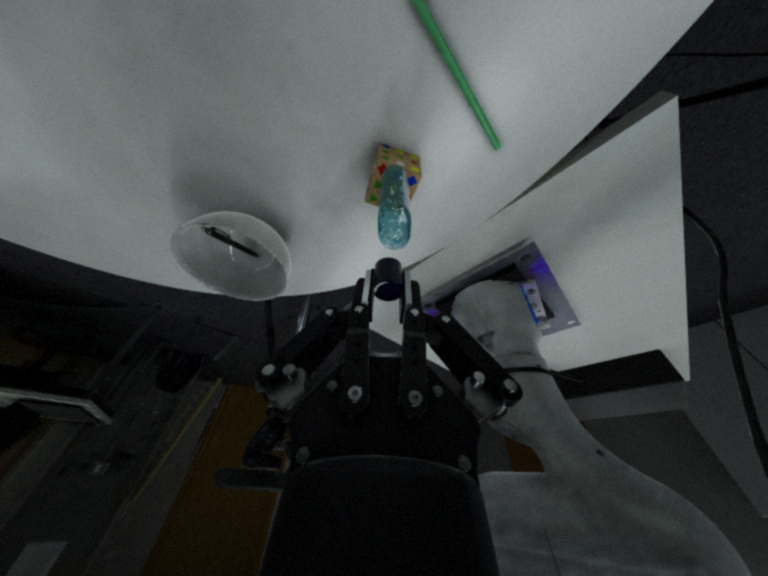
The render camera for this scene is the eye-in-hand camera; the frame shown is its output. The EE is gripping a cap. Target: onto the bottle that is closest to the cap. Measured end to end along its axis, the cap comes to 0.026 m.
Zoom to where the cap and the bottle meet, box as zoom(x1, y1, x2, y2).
zoom(330, 180, 440, 290)
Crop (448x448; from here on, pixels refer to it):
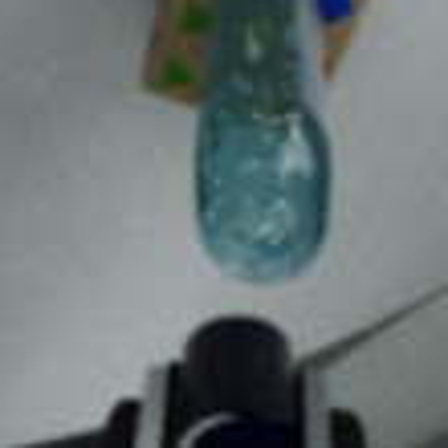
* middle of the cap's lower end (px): (237, 357)
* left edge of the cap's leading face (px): (181, 357)
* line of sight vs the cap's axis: 42 degrees
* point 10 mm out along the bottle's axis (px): (259, 236)
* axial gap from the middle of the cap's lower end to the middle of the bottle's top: 39 mm
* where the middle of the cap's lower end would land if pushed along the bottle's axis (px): (240, 237)
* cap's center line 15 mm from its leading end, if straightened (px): (236, 412)
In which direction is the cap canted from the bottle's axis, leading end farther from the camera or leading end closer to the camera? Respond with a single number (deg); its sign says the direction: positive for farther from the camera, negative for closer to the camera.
2
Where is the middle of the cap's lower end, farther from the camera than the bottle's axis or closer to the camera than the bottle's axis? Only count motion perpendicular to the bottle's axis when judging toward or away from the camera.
farther
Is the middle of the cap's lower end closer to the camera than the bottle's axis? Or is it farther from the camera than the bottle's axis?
farther
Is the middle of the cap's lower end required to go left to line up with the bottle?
no
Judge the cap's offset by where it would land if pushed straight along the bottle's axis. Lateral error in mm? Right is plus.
-4 mm
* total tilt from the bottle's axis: 2 degrees
